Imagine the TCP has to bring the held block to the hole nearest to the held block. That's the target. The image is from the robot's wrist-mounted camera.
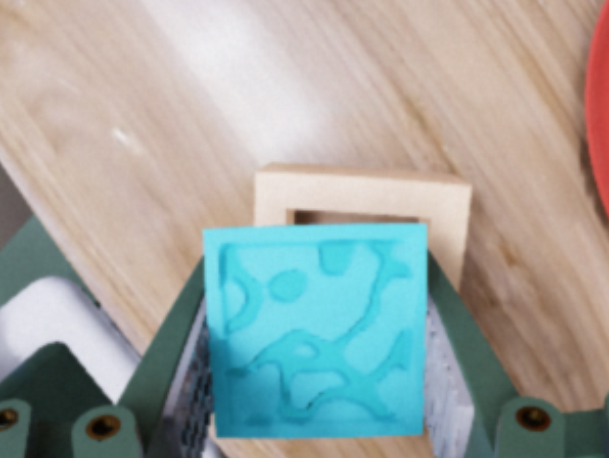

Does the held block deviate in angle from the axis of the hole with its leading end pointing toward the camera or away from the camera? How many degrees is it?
away, 12 degrees
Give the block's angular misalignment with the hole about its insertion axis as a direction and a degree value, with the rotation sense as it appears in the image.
anticlockwise 4 deg
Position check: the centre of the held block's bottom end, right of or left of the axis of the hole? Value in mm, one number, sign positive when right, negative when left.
-12.2
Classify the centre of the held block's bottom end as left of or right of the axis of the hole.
left
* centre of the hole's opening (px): (354, 282)
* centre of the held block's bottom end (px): (316, 302)
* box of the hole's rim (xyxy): [282, 208, 431, 350]
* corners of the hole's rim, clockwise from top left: (286, 208), (431, 218), (415, 350), (282, 340)
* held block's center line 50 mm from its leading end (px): (317, 336)
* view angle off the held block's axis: 9 degrees
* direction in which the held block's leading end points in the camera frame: [0.02, -0.14, 0.99]
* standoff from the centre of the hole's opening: 28.0 mm
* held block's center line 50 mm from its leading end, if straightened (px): (302, 378)
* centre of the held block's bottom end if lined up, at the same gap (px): (354, 309)
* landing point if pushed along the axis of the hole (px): (322, 275)
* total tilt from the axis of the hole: 12 degrees
